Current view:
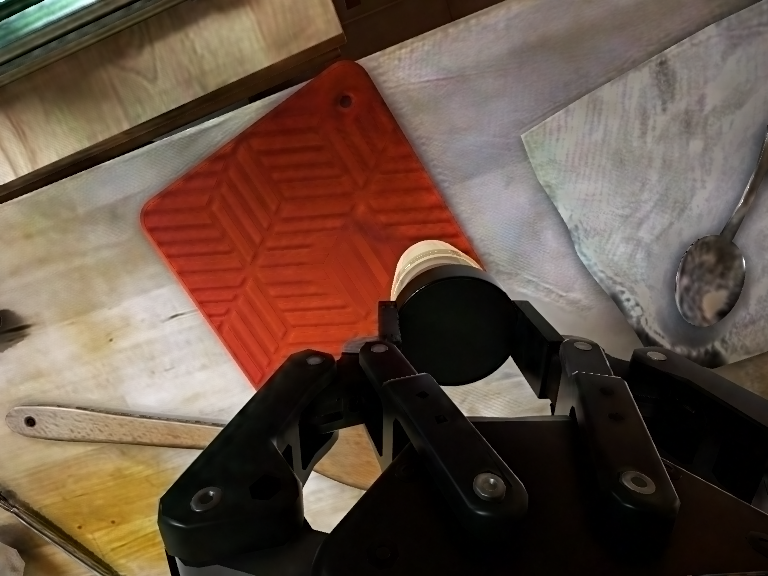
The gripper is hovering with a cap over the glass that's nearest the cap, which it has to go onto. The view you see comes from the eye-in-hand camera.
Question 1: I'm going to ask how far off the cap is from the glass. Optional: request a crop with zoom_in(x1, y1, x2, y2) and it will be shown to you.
zoom_in(360, 220, 580, 440)
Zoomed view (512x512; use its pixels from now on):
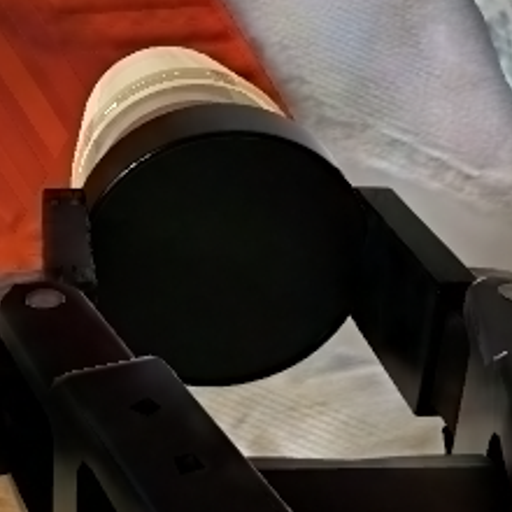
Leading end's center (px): [210, 232]
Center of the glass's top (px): [195, 203]
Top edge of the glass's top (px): [198, 82]
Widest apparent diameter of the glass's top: 243 px
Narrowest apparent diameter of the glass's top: 231 px
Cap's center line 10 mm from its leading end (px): [220, 261]
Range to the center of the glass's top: 17.9 cm
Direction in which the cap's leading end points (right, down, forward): [-0.03, -0.41, 0.91]
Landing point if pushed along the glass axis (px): [205, 220]
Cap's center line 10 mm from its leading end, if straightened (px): [216, 247]

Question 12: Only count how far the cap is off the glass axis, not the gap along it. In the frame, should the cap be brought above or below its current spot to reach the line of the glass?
Above

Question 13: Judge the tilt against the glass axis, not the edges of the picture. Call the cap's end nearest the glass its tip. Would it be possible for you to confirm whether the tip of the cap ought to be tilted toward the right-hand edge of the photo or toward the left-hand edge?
It ought to be tilted toward the right-hand edge.

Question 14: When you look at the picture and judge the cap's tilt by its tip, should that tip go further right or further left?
The tip should go further right.

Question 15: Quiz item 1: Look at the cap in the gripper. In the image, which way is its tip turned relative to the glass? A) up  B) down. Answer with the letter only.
A

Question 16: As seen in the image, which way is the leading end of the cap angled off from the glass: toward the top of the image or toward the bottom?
top
